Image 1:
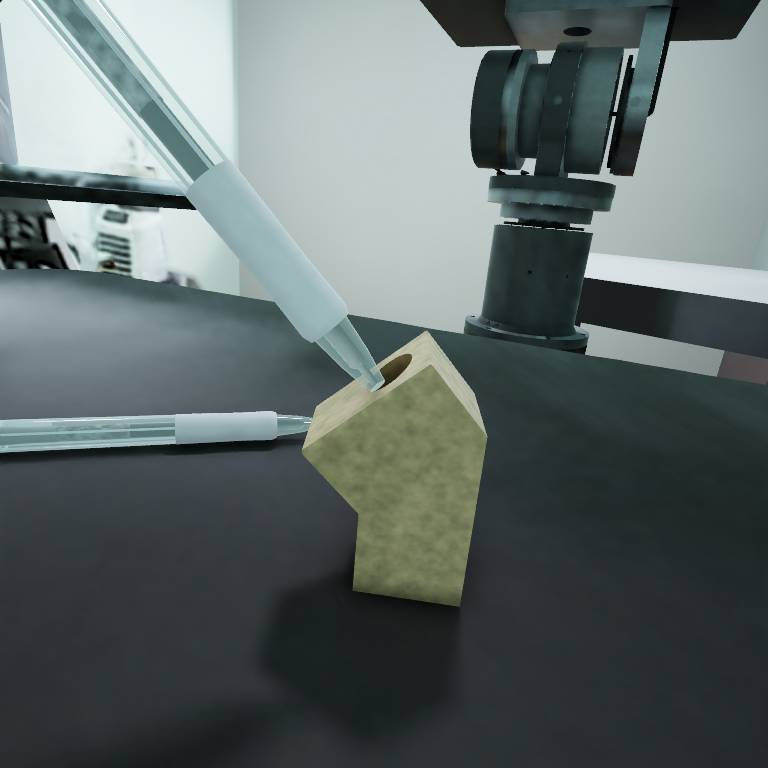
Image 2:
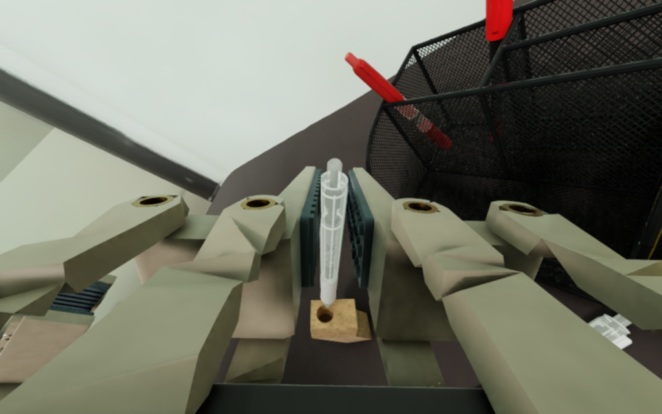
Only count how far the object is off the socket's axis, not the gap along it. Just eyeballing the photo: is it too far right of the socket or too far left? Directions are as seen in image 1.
It's too far left.
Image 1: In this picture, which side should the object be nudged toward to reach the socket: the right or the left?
It should be nudged toward the right.
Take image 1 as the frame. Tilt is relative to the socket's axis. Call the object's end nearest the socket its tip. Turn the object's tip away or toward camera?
away
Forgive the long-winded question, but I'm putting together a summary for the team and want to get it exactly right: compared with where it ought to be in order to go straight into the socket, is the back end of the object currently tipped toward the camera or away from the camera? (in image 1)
Away
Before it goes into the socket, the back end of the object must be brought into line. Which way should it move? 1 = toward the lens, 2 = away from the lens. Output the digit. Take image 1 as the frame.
1
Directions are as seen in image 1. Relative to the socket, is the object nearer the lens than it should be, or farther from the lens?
Nearer
